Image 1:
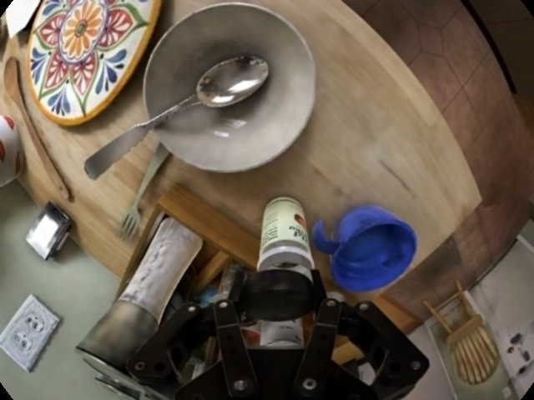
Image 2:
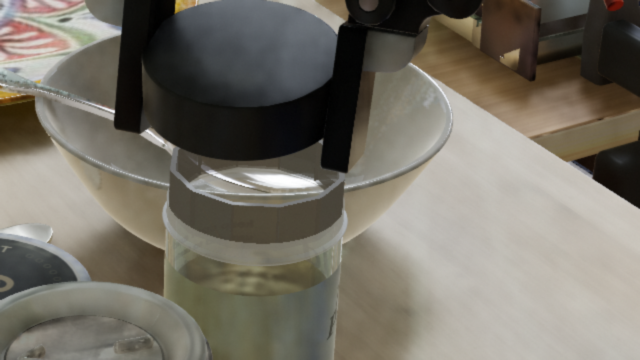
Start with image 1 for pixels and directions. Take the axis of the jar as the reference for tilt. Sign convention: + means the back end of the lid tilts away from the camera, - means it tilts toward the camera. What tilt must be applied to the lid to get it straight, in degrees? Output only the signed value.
-9.3
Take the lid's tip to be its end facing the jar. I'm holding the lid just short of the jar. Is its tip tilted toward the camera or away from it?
Toward the camera.
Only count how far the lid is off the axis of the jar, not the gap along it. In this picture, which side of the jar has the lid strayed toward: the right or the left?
It has strayed toward the left.
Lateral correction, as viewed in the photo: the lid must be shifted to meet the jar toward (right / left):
Right
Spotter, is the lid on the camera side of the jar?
Yes
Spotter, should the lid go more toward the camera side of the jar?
No
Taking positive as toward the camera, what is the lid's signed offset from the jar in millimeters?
+6.5 mm
